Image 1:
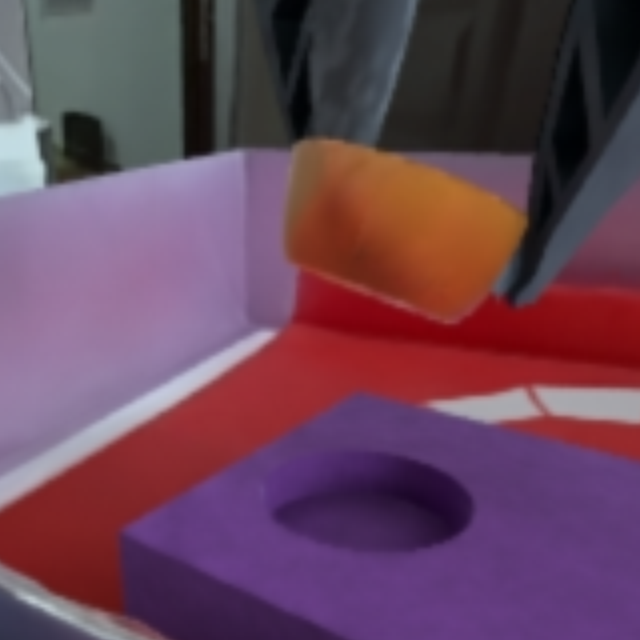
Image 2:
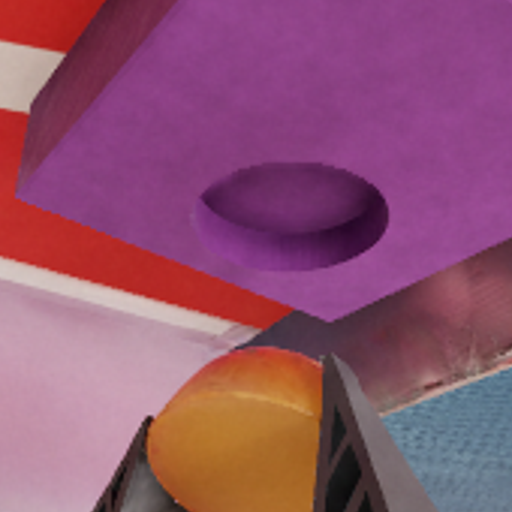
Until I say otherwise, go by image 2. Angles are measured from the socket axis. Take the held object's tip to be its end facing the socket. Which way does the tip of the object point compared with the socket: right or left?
Right

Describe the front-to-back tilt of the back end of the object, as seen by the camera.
Leaning toward the camera

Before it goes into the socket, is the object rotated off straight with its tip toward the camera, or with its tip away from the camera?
It's rotated with its tip away from the camera.

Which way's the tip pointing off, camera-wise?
Away from the camera.

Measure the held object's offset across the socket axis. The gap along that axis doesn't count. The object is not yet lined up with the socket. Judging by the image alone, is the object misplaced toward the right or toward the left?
Toward the left

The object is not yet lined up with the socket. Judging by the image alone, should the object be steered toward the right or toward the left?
Toward the right

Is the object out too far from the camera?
Yes
